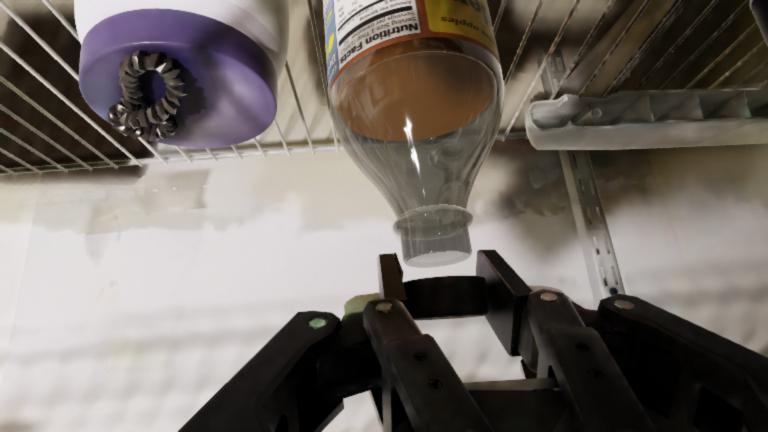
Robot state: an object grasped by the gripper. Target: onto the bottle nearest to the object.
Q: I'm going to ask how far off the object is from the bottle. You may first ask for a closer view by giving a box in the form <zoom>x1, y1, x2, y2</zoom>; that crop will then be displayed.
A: <zoom>360, 210, 510, 360</zoom>
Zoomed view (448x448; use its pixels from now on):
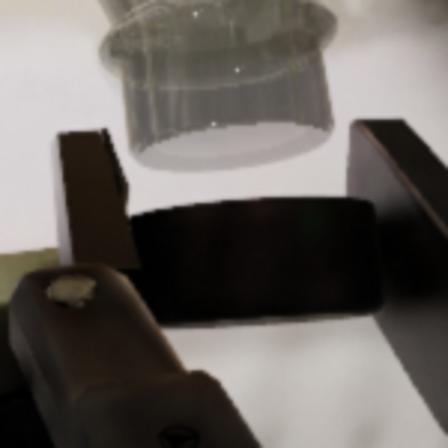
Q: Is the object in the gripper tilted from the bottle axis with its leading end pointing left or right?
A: Right
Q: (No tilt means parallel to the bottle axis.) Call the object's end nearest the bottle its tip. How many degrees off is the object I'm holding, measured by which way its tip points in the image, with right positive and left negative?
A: 2°
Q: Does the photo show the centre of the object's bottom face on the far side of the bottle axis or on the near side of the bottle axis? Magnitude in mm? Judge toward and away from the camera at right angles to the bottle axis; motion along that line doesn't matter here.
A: Far side, 3.4 mm
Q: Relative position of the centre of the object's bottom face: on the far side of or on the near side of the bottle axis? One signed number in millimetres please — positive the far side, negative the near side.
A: 3.4
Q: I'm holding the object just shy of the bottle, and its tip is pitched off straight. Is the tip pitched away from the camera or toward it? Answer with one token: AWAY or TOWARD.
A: TOWARD
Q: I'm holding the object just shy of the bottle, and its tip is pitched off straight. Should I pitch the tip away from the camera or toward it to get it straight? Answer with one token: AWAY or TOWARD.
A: AWAY
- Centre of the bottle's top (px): [231, 150]
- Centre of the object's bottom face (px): [246, 213]
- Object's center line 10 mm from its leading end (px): [253, 298]
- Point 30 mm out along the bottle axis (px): [263, 411]
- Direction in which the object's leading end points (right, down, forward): [-0.06, -0.96, 0.26]
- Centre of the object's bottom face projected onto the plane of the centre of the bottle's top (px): [239, 156]
